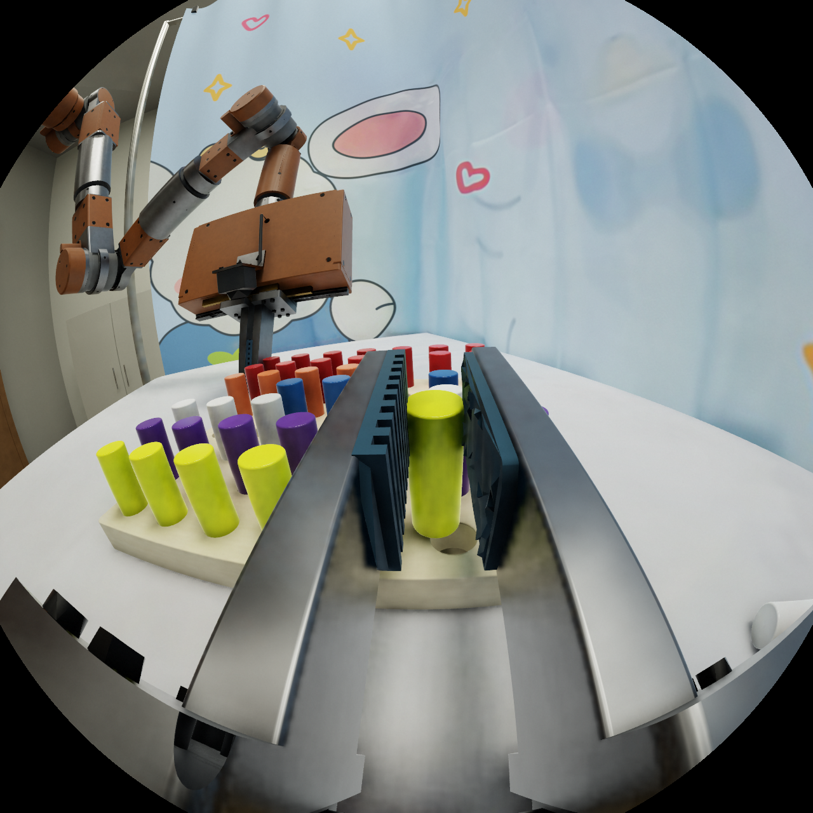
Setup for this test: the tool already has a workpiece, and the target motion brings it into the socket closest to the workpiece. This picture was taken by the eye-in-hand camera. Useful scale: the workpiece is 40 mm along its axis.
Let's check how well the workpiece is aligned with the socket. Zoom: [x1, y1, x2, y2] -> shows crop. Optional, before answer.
[350, 390, 580, 620]
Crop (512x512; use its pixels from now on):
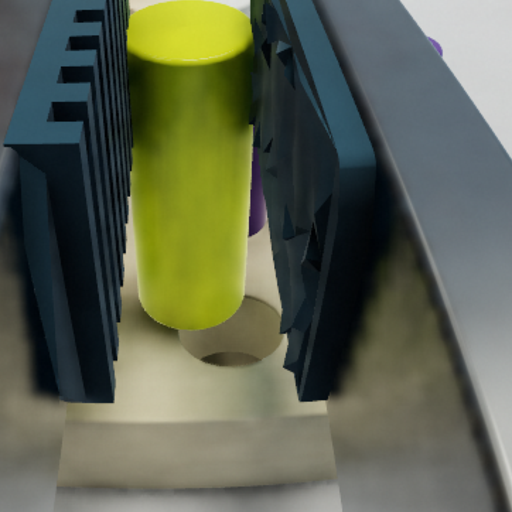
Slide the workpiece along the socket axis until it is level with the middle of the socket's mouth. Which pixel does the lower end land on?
(191, 303)
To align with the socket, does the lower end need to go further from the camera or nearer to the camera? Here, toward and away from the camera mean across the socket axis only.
Nearer
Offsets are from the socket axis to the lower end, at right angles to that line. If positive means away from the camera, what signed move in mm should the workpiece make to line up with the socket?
-4.9 mm
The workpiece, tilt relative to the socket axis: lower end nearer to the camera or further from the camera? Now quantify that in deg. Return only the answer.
Further, 7°
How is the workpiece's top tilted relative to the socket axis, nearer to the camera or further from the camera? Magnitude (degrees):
Nearer, 7°
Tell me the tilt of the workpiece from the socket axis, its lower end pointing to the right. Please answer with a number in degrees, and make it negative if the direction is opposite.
-1
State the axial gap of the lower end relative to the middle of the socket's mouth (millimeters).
2.3 mm
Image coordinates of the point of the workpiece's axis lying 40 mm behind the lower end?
(187, 29)
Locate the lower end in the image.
(191, 291)
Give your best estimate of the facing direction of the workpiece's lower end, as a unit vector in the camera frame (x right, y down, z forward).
[0.06, 0.88, 0.46]
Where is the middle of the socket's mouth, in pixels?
(231, 327)
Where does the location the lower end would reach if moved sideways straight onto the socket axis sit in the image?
(231, 315)
